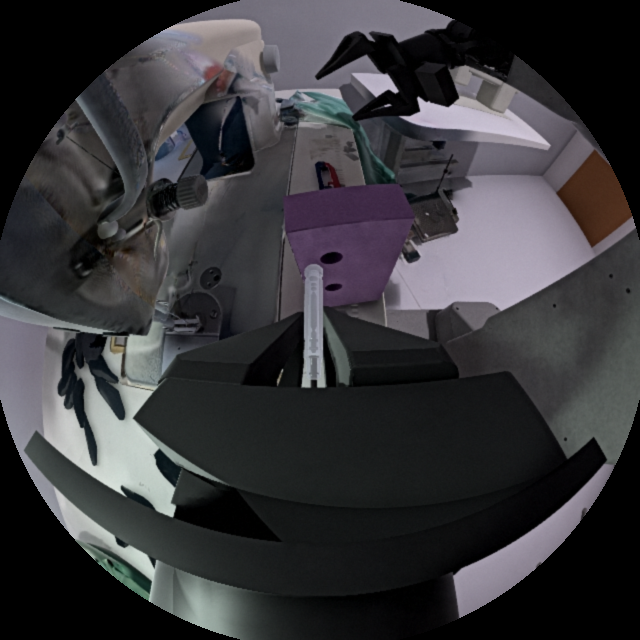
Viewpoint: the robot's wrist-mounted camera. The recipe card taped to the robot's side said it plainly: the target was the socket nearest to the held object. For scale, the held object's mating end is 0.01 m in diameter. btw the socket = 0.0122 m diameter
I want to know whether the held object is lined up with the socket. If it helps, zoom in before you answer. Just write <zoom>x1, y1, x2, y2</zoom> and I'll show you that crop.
<zoom>260, 220, 360, 320</zoom>
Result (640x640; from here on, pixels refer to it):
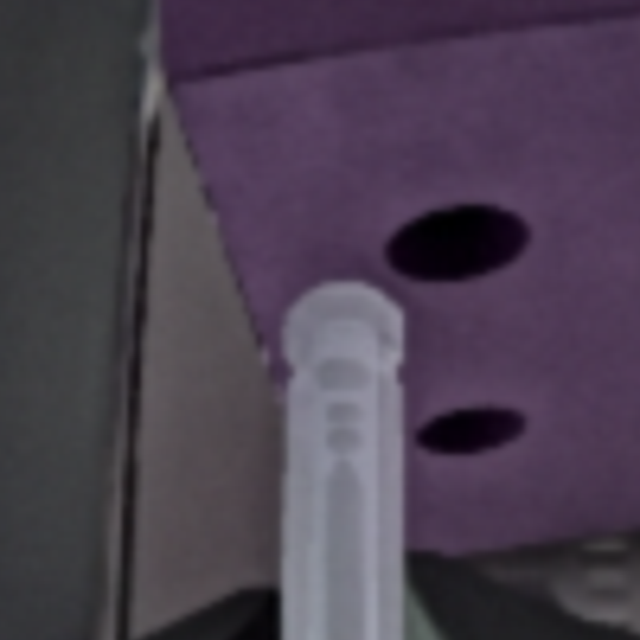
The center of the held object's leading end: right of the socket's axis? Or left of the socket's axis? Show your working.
Leading end at [344, 303], socket at [457, 245]
Gap along the axis ≈ 1.7 mm
Pushed straight in, it lands at [342, 287]
Its miss has a component of 120.5 px left
Scale that way ≈ 11.81 px/mm
Offset = 120.5 / 11.81 = 10.2 mm
Answer: Left
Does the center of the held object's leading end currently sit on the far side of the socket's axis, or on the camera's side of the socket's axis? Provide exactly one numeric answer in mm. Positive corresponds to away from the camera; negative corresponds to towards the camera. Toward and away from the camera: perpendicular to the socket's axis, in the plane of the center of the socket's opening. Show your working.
Leading end at [344, 303], socket at [457, 245]
Gap along the axis ≈ 1.7 mm
Pushed straight in, it lands at [342, 287]
Its miss has a component of 23.5 px away from the camera
Scale that way ≈ 5.94 px/mm
Offset = 23.5 / 5.94 = 4.0 mm
Answer: +4.0
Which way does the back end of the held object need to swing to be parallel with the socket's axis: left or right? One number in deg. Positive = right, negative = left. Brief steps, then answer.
Leading end at [344, 303]
20 mm back along its center line: [343, 519]
If it were straight, that would be at [374, 519]
The difference has a component of 29.8 px left
At about 12.46 px/mm, that's 29.8 / 12.46 = 2.4 mm
Its back end leans asin(2.4 / 20) = 7° that way, so its leading end points right
Answer: +7
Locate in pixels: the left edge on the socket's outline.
[385, 256]
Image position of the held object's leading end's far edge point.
[350, 330]
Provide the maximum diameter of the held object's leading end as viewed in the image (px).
110 px
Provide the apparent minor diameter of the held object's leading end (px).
56 px
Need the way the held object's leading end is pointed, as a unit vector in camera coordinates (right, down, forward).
[-0.01, -0.95, 0.30]
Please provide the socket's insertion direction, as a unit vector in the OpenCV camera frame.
[-0.13, -0.95, 0.28]
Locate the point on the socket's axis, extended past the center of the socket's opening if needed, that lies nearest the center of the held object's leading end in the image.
[460, 262]
